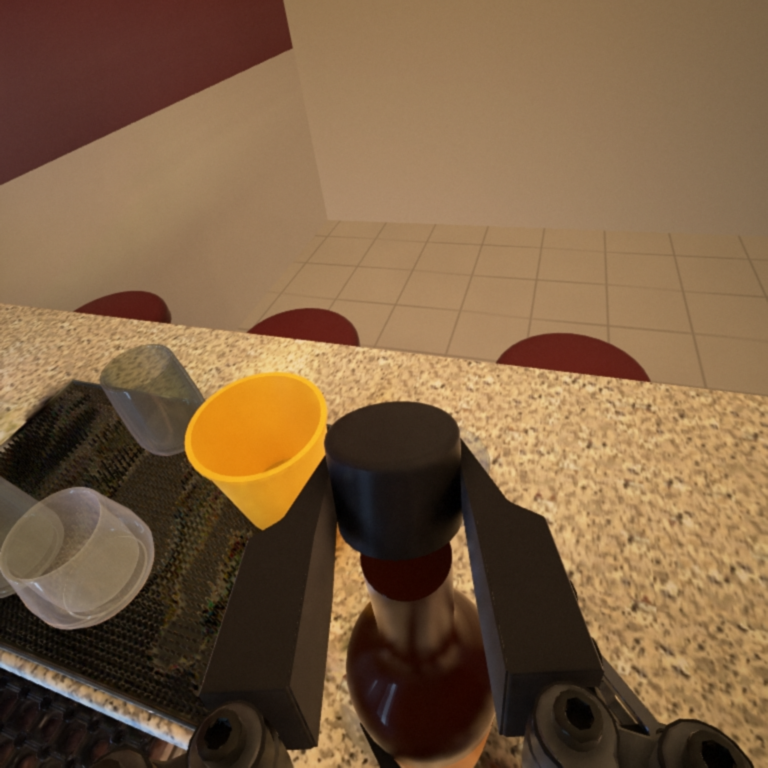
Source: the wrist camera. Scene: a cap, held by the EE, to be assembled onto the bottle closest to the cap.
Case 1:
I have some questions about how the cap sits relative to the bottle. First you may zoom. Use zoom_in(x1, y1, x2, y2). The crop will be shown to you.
zoom_in(210, 410, 560, 760)
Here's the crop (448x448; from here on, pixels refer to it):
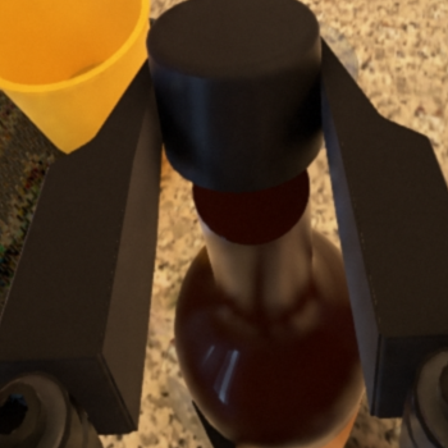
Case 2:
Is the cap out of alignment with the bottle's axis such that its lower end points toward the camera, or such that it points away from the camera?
Toward
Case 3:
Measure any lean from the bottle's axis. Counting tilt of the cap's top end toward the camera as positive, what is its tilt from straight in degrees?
-21°
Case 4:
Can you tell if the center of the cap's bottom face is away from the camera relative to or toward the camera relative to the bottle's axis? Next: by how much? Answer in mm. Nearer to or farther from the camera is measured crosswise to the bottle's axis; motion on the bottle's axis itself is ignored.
Toward, 4.1 mm
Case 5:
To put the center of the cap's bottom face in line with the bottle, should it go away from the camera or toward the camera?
Away
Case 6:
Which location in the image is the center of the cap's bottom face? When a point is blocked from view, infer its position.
(242,132)
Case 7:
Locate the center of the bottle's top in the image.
(250,181)
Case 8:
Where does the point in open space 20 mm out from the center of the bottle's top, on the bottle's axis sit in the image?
(243,139)
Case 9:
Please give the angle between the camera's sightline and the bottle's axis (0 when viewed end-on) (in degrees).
25°
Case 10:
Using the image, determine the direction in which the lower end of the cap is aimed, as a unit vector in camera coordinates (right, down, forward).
[0.10, 0.92, 0.39]
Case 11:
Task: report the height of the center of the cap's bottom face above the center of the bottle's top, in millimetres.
30.3 mm
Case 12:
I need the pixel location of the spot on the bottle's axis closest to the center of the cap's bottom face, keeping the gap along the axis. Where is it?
(239,113)
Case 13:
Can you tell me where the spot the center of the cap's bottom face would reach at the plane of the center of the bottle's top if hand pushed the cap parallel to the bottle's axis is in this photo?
(253,198)
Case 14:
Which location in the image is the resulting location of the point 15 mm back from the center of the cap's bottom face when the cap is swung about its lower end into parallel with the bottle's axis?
(236,89)
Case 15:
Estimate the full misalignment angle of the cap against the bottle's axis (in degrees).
22°
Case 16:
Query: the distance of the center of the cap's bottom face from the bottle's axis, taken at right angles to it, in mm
4.1 mm
